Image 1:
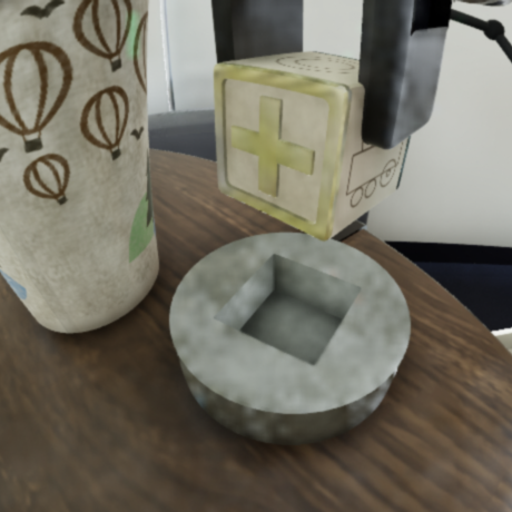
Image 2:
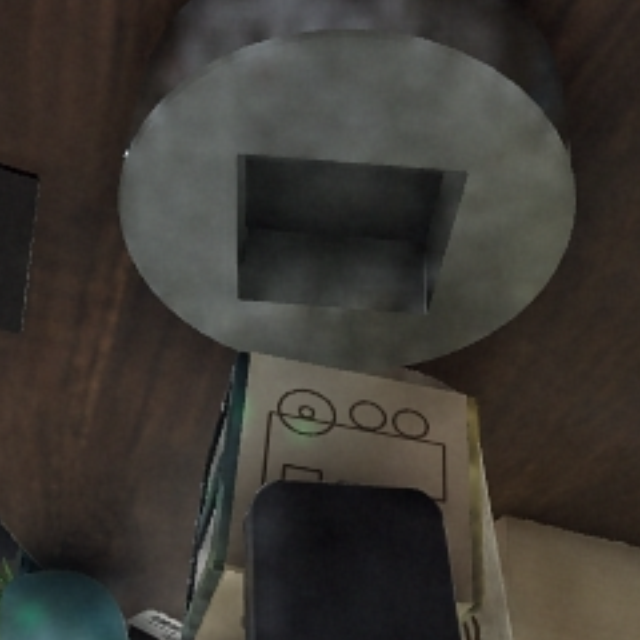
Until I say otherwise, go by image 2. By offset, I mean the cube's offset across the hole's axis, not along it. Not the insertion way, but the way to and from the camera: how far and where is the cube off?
3 mm too close to the camera
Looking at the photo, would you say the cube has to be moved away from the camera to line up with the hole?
Yes
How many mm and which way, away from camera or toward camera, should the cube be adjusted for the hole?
3 mm away from the camera.
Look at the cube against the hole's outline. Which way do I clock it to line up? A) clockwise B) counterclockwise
B
